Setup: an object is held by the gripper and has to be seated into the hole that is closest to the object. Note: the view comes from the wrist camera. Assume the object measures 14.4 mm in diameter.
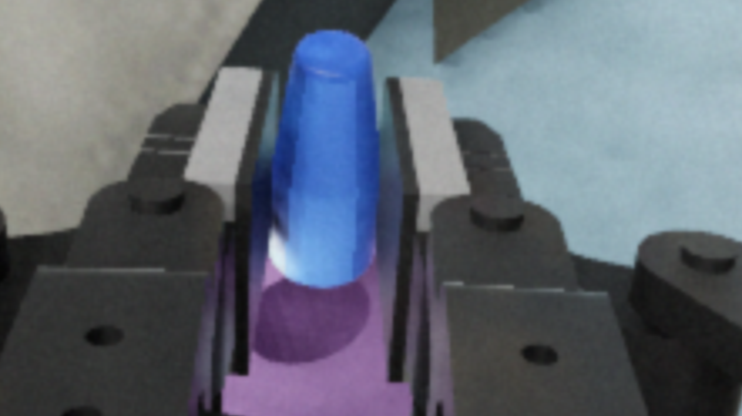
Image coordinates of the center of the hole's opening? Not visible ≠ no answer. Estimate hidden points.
(306, 315)
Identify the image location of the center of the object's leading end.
(321, 248)
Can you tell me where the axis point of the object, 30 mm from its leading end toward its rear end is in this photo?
(332, 74)
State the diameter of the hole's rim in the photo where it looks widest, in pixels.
132 px
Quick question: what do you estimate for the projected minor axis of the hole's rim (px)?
89 px
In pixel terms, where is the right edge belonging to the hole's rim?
(369, 295)
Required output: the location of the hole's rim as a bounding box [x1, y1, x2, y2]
[242, 269, 370, 364]
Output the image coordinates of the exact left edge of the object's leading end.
(268, 256)
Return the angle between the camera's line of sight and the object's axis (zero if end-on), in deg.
42 deg
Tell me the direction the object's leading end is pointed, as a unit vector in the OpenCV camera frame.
[-0.08, 0.67, 0.74]
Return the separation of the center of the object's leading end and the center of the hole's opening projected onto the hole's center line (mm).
12.7 mm
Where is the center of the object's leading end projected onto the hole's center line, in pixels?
(285, 250)
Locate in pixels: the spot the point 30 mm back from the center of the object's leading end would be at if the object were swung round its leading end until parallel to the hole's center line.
(266, 62)
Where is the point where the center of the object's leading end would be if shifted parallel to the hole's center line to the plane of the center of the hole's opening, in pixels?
(340, 313)
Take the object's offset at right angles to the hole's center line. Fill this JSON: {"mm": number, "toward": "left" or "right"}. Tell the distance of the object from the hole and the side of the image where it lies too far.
{"mm": 4.8, "toward": "right"}
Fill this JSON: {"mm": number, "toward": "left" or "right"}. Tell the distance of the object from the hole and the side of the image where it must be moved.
{"mm": 4.8, "toward": "left"}
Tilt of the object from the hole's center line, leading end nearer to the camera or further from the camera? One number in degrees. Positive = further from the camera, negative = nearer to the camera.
10
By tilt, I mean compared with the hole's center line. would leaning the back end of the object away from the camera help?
yes
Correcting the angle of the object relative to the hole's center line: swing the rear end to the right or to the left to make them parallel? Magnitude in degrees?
Left, 13 deg
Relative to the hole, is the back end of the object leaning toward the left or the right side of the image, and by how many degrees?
Toward the right side, 13 degrees
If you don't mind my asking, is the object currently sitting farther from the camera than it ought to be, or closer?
closer
